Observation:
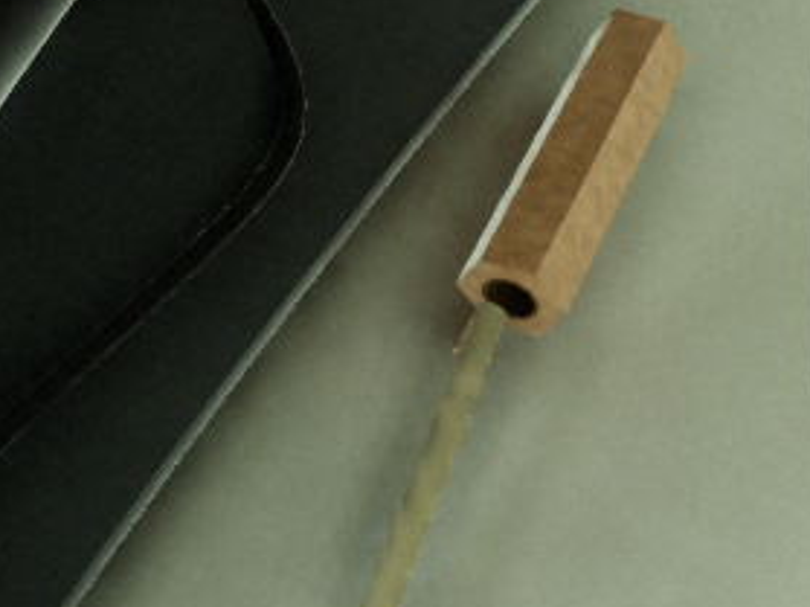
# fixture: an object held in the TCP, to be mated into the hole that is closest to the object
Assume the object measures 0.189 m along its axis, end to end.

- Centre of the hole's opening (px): [510, 299]
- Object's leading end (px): [492, 310]
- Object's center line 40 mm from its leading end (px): [400, 551]
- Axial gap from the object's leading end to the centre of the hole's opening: 0.0027 m
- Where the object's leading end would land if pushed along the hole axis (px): [499, 297]
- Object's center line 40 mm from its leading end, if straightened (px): [378, 532]
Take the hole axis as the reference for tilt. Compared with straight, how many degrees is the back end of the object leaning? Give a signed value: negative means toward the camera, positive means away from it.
+5°
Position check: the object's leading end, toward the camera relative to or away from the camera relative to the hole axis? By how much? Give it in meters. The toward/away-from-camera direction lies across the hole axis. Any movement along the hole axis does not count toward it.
Away, 0.0008 m
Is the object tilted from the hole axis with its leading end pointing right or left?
Left
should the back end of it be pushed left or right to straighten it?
left
